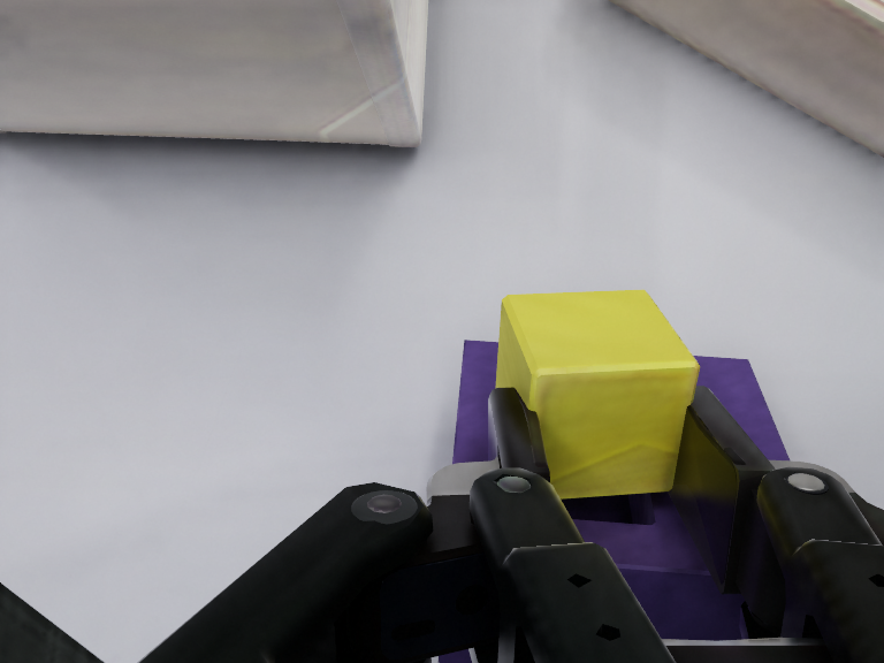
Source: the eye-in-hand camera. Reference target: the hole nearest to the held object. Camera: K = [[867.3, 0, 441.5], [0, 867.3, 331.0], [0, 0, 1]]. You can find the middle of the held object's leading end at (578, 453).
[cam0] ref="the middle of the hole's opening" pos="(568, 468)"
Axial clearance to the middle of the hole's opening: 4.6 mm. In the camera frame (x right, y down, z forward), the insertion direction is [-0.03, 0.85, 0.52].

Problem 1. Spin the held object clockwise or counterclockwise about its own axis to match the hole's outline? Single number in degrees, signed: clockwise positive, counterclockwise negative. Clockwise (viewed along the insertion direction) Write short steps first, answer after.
Across its leading end, its midline runs from (505, 457) to (650, 448)
Matched to the hole, that would run from (504, 447) to (653, 458)
So it's rolled about 12° counterclockwise
Final answer: 12

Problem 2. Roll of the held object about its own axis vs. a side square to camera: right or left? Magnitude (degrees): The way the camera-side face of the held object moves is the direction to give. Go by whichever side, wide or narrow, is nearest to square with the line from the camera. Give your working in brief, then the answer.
Across its leading end, its midline runs from (505, 457) to (650, 448)
Square to the camera, that would run from (505, 440) to (654, 465)
So it's rolled about 21° right
Final answer: 21 degrees right

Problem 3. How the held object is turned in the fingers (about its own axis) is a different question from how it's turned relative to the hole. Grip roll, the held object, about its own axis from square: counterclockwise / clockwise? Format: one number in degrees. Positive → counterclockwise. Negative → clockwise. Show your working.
Across its leading end, its midline runs from (505, 457) to (650, 448)
Square in the fingers, that would run from (504, 451) to (652, 454)
So it's rolled about 7° counterclockwise
Final answer: 7

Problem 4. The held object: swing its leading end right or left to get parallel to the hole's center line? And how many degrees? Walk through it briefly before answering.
Leading end at (578, 453)
30 mm back along its center line: (597, 325)
If it were straight, that would be at (597, 326)
The difference has a component of 0.6 px left
At about 5.5 px/mm, that's 0.6 / 5.5 = 0.1 mm
Its tail end leans asin(0.1 / 30) = 0° that way
Final answer: 0 degrees

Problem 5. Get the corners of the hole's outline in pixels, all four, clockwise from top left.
(492, 419), (638, 430), (656, 525), (489, 512)

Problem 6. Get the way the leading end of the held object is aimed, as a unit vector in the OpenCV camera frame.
[-0.03, 0.86, 0.51]

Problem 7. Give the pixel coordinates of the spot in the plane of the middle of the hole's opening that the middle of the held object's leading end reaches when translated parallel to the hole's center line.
(576, 470)

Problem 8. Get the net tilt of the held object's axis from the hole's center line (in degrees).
1
